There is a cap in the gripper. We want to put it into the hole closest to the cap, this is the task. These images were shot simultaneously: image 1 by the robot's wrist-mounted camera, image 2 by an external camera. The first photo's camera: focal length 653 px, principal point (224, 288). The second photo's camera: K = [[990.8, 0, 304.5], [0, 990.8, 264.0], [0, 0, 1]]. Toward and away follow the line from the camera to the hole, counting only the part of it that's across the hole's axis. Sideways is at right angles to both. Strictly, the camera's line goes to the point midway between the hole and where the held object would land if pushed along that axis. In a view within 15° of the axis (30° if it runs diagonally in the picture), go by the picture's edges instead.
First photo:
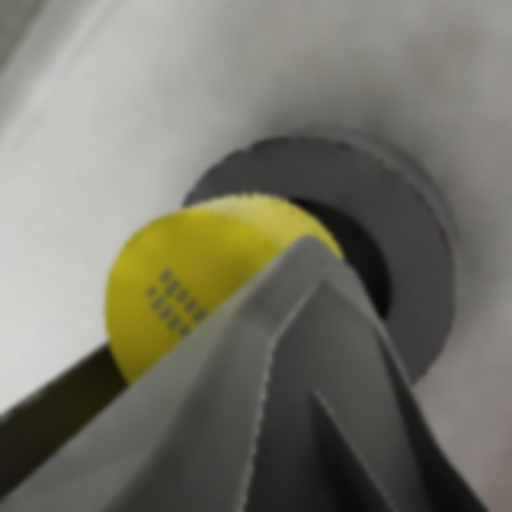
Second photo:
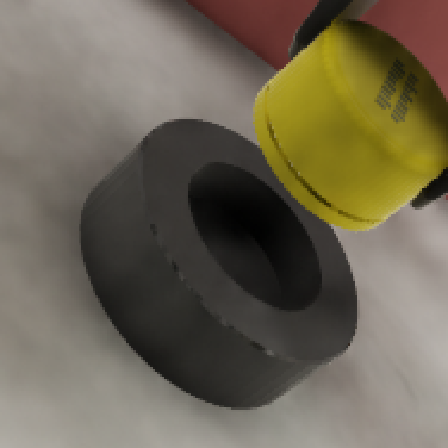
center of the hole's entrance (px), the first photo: (299, 287)
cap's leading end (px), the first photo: (254, 295)
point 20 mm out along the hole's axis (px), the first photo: (266, 326)
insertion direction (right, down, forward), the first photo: [0.37, -0.33, 0.87]
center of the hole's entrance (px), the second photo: (257, 234)
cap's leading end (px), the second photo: (322, 155)
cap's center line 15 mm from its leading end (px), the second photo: (380, 106)
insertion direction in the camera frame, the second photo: [-0.69, 0.53, 0.50]
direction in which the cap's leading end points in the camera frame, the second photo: [-0.64, 0.48, 0.60]
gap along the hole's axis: 2.5 cm
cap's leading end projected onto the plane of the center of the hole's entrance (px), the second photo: (233, 230)
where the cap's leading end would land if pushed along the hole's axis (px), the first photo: (297, 252)

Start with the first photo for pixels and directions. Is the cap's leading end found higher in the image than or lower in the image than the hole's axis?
higher

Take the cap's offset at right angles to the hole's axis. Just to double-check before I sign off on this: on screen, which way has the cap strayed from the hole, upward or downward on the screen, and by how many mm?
Upward, 7 mm

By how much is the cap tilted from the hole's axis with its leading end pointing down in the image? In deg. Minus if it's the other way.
5

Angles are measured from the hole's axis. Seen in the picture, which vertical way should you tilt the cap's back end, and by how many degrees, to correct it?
Down, 5°

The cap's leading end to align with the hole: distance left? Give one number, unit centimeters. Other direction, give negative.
-0.1

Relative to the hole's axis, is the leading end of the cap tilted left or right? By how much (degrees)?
right, 4°

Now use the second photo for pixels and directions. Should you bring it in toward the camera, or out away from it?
Out away from it

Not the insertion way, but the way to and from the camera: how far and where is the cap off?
6 mm too close to the camera
